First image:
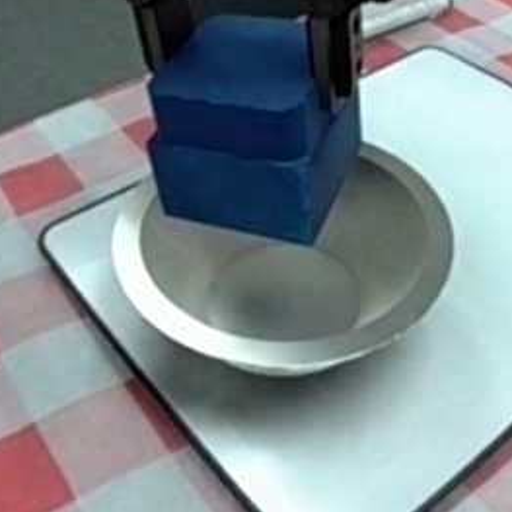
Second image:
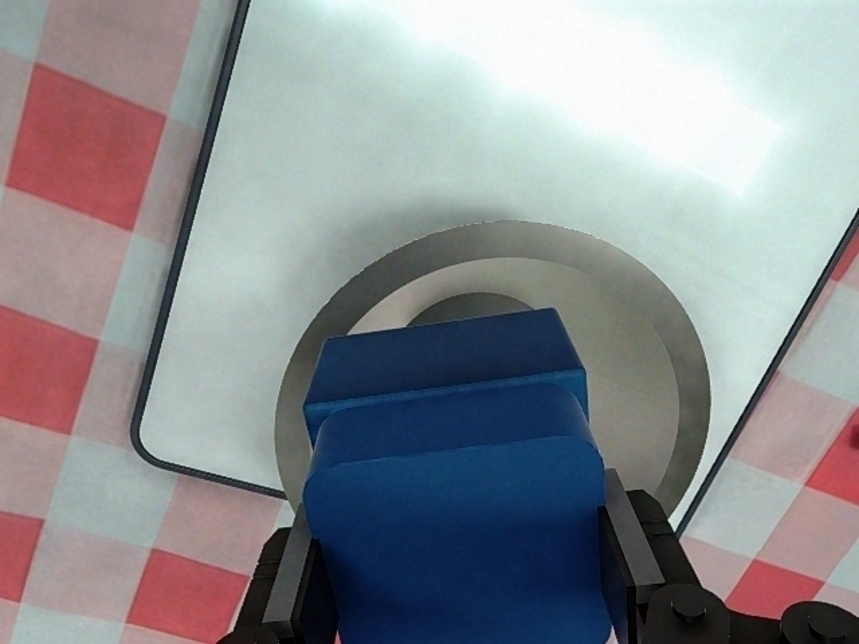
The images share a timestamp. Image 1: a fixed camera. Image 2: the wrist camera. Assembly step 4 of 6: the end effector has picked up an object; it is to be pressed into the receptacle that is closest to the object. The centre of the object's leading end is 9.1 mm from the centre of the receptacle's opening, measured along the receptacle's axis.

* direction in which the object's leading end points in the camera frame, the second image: [-0.01, -0.40, 0.92]
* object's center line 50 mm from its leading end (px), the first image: (250, 76)
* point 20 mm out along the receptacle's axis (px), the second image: (511, 474)
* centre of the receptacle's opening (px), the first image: (283, 226)
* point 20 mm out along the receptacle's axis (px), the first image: (284, 188)
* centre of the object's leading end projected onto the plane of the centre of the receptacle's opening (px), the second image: (449, 406)
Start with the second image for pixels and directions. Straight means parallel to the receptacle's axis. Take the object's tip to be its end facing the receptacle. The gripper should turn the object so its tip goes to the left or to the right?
So the tip goes to the left.
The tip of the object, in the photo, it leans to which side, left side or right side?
right
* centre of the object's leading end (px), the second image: (453, 420)
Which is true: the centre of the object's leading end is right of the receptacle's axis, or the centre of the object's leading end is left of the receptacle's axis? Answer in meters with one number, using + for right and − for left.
-0.0110
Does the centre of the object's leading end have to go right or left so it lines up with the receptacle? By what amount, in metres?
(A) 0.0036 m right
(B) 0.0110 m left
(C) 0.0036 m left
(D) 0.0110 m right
D
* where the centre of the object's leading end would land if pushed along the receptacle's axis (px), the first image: (266, 197)
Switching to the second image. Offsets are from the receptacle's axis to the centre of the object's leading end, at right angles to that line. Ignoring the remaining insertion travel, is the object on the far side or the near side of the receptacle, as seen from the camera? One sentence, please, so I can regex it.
It is on the near side.
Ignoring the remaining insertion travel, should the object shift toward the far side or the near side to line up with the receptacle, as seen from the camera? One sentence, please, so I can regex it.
It should shift toward the far side.
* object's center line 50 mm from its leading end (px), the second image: (463, 541)
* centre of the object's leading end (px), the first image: (266, 180)
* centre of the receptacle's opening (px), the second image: (497, 438)
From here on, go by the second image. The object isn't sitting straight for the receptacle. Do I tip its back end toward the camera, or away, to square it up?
Toward
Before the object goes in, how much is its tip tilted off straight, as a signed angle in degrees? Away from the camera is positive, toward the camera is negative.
-2°
